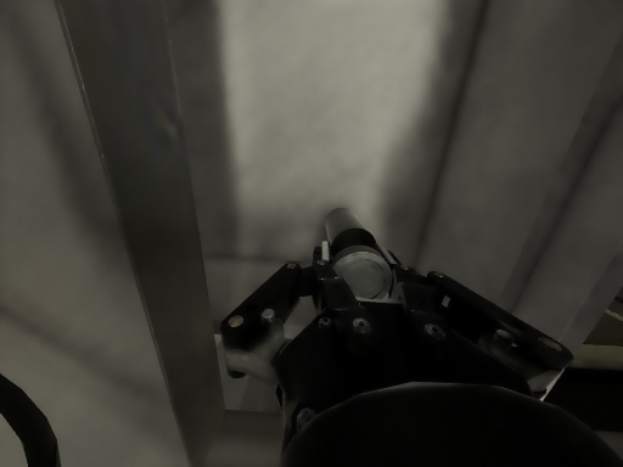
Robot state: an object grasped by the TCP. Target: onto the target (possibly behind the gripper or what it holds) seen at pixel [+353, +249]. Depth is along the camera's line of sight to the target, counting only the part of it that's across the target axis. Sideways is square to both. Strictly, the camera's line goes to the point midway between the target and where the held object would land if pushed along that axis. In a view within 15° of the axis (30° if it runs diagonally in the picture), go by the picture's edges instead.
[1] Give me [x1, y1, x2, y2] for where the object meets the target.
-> [280, 190, 410, 320]
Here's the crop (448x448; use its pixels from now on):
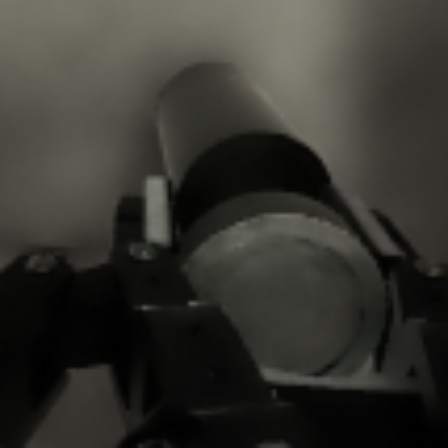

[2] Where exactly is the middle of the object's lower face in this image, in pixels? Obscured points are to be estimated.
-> [265, 282]

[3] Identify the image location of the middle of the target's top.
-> [253, 205]

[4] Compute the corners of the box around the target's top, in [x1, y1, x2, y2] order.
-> [175, 131, 333, 274]

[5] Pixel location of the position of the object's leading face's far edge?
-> [299, 361]

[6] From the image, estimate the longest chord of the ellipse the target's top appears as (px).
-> 159 px

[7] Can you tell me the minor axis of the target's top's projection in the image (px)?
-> 141 px

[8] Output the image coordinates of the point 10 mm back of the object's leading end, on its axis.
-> [274, 306]

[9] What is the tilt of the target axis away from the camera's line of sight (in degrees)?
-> 26°

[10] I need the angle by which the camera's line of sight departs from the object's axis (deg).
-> 29°

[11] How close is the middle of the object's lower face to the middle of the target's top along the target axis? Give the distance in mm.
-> 35.0 mm

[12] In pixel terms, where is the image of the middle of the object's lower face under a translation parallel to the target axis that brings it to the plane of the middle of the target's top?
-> [238, 212]

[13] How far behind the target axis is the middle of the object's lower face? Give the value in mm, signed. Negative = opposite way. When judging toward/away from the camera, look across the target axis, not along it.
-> 0.1

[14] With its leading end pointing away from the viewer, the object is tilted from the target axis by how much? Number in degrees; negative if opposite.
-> 3
